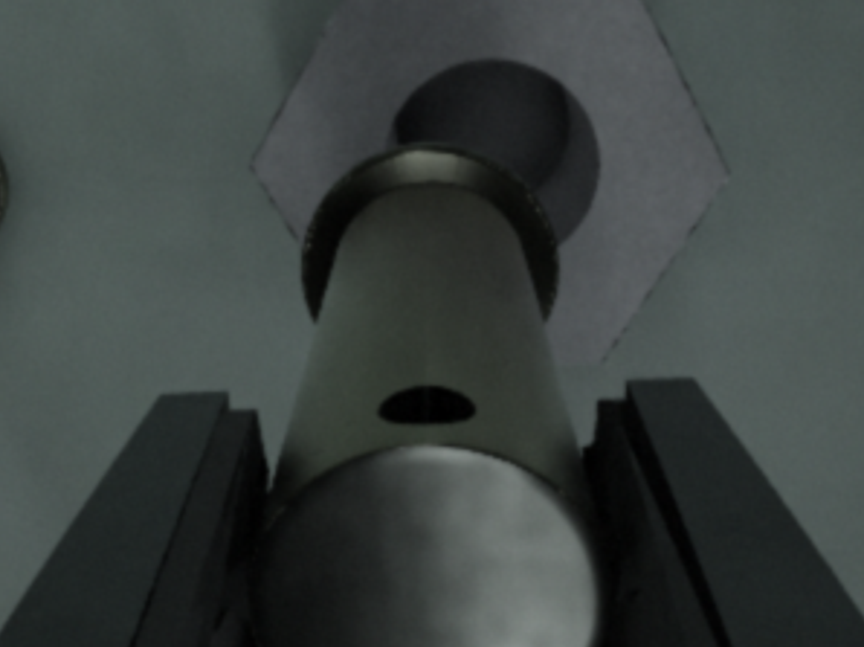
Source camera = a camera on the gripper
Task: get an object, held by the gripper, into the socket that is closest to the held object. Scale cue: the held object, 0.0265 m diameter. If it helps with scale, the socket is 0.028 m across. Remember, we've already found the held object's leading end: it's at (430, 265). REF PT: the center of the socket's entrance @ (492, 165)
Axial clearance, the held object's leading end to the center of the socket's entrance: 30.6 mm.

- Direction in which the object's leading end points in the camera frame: [0.02, -0.45, 0.89]

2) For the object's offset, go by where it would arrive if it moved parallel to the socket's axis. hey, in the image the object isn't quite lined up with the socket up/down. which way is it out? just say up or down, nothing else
down

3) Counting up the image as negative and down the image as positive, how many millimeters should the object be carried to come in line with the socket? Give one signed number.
-5 mm

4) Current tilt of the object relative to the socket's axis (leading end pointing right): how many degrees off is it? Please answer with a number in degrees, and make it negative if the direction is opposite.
-1

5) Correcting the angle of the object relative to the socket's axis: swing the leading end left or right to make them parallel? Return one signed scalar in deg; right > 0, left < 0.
1
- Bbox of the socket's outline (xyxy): [384, 59, 599, 269]
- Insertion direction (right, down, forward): [0.03, -0.45, 0.89]
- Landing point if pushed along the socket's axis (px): (432, 202)
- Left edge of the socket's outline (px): (384, 164)
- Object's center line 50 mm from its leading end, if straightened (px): (421, 480)
